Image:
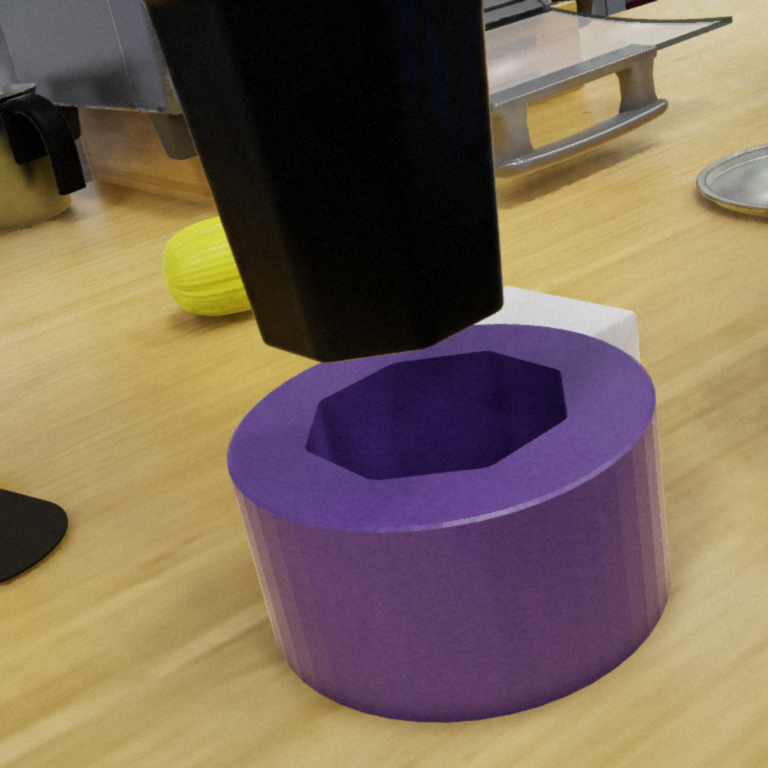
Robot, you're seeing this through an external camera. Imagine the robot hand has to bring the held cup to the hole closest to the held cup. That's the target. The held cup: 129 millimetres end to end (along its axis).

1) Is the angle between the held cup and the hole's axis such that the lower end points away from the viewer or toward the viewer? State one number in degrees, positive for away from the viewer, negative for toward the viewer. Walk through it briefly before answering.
Lower end at (386, 311)
50 mm back along its center line: (337, 72)
If it were straight, that would be at (339, 72)
The difference has a component of 0.5 px away from the viewer
At about 0.78 px/mm, that's 0.5 / 0.78 = 0.6 mm
Its rear end leans asin(0.6 / 50) = 1° that way, so its lower end points toward the viewer
Answer: -1

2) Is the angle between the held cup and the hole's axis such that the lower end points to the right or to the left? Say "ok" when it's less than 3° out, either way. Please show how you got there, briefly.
Lower end at (386, 311)
50 mm back along its center line: (337, 72)
If it were straight, that would be at (339, 72)
The difference has a component of 2.4 px to the left
At about 5.17 px/mm, that's 2.4 / 5.17 = 0.5 mm
Its rear end leans asin(0.5 / 50) = 1° that way, so its lower end points to the right
Answer: ok

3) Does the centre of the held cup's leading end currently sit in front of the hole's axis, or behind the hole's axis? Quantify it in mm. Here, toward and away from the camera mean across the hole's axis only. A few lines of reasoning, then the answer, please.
Lower end at (386, 311), hole at (435, 409)
Gap along the axis ≈ 31.8 mm
Pushed straight in, it lands at (411, 441)
Its miss has a component of 27.1 px toward the viewer
Scale that way ≈ 1.98 px/mm
Offset = 27.1 / 1.98 = 13.7 mm
Answer: in front, 13.7 mm
